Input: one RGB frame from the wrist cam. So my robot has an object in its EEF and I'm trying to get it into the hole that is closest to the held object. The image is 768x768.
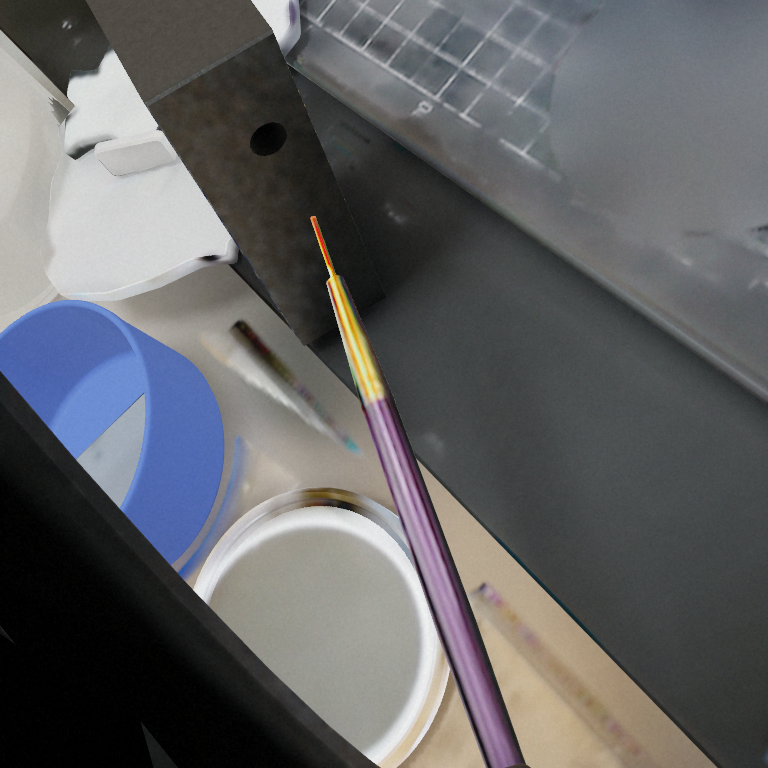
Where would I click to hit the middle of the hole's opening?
(268, 139)

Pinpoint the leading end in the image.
(313, 217)

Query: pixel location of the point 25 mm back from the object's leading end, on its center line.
(355, 339)

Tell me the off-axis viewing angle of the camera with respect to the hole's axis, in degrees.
44

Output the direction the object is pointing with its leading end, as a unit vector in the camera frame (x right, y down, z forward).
[-0.32, -0.89, 0.34]

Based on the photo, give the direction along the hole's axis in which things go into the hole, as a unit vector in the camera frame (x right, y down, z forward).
[-0.47, -0.74, 0.48]

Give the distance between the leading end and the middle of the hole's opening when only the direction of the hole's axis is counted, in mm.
13.8

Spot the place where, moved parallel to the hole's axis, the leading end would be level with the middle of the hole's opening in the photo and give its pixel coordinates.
(281, 169)

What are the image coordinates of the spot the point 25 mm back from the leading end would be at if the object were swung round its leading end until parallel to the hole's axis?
(377, 316)

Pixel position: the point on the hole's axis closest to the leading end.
(300, 188)

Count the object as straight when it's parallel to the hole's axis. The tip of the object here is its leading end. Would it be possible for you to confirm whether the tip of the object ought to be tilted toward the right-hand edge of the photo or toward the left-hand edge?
It ought to be tilted toward the left-hand edge.

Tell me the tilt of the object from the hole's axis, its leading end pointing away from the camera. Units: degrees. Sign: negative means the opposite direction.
-8

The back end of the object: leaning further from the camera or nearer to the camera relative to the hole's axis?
further

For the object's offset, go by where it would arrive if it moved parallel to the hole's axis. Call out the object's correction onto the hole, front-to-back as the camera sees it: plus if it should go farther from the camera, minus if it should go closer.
-7.9 mm

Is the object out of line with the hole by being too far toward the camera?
No
